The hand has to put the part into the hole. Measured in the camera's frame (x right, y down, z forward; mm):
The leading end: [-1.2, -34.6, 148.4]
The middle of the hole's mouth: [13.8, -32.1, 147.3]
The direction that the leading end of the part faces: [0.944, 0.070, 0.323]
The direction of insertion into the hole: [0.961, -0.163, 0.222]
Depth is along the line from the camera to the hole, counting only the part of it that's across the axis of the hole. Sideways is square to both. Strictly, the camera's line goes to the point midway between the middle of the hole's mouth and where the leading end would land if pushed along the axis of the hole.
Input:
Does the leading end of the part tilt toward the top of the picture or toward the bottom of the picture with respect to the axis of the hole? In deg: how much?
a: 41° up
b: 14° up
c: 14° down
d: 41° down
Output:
c
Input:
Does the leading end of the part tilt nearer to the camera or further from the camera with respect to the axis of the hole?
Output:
Further
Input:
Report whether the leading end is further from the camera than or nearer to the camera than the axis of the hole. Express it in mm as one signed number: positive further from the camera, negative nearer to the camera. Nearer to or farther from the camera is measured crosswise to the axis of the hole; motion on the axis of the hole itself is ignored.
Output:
5
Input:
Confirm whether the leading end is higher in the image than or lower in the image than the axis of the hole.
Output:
Higher
